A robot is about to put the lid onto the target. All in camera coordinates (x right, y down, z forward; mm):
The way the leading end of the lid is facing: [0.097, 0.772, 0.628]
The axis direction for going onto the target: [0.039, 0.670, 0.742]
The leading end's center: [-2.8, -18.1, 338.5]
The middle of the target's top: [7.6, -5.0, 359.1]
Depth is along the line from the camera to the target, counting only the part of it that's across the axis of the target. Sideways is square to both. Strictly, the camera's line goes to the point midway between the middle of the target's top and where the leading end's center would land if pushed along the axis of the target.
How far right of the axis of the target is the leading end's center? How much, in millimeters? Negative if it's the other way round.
-9.6

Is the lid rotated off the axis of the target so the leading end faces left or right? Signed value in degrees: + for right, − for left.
3

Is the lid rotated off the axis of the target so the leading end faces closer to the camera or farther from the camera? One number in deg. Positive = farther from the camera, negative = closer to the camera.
-9

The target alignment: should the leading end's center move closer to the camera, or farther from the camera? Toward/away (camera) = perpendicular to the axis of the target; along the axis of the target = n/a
farther
